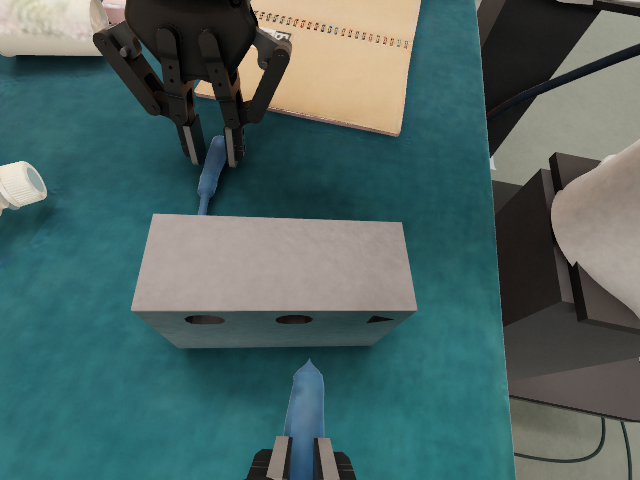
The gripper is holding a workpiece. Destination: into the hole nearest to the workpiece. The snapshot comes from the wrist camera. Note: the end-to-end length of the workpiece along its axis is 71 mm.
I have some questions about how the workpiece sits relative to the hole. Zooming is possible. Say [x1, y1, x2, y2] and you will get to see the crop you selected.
[180, 220, 440, 480]
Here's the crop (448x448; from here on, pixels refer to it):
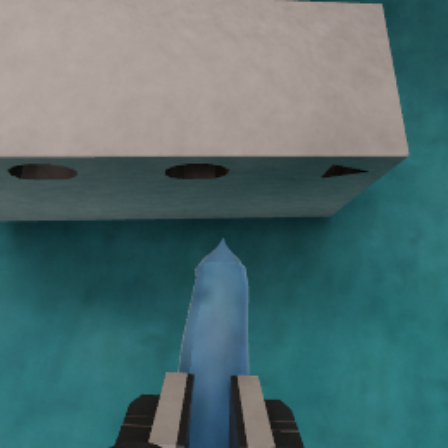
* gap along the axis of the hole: 18 mm
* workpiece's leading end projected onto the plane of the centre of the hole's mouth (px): (221, 172)
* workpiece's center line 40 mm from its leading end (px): (210, 406)
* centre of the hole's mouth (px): (197, 172)
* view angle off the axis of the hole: 75°
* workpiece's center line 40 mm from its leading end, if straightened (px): (227, 406)
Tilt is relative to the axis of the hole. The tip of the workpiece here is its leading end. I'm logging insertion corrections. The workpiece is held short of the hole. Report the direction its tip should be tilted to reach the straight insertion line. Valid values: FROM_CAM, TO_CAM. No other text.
TO_CAM
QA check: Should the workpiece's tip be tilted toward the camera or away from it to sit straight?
The tip should be tilted 9° toward the camera.
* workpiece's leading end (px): (223, 236)
